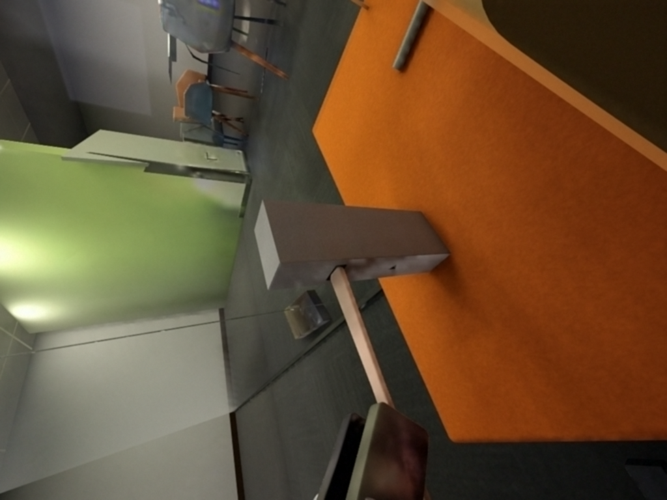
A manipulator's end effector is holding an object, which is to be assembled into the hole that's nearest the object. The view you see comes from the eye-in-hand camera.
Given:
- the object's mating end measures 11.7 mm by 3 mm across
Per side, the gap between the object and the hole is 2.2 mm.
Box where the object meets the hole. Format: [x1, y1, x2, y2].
[300, 240, 400, 340]
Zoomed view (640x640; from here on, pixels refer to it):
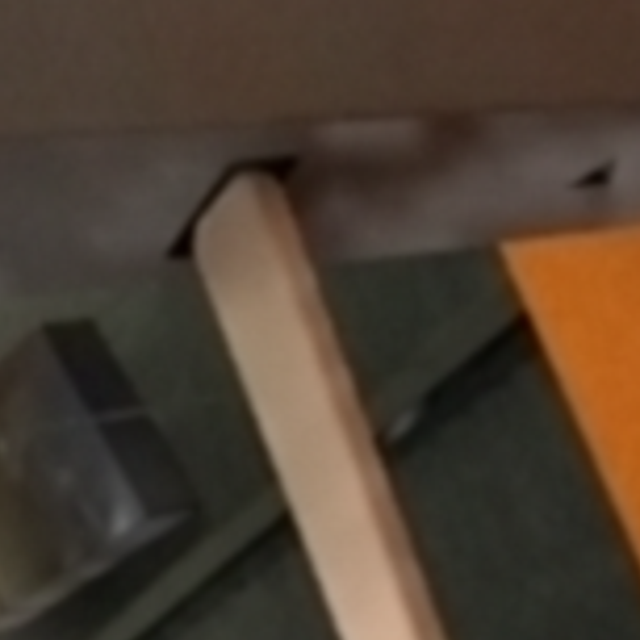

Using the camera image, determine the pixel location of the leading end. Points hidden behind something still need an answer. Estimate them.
(227, 196)

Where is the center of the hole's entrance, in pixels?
(230, 209)

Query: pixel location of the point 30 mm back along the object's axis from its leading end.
(350, 525)

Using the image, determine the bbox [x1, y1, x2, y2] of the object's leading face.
[186, 162, 270, 229]

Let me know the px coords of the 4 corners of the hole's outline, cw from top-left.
(231, 160), (304, 154), (229, 253), (160, 260)

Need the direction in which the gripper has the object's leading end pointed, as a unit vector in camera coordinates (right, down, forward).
[-0.31, -0.80, 0.51]

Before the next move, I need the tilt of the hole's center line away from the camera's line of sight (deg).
65°

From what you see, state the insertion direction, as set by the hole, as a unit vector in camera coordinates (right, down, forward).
[-0.33, -0.79, 0.51]

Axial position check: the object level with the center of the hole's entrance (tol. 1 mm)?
Yes

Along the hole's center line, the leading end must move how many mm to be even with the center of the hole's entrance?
0.1 mm

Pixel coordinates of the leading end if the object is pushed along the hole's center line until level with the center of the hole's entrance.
(227, 195)

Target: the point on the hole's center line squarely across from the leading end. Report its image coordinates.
(231, 210)

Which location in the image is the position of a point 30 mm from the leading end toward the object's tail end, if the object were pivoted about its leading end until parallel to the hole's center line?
(358, 521)

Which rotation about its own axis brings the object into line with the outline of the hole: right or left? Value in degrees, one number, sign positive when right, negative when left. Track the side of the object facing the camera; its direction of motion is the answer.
-3

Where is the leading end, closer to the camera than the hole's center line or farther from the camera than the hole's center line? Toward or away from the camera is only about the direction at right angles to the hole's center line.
Closer

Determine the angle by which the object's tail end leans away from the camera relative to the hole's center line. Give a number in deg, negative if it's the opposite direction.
0
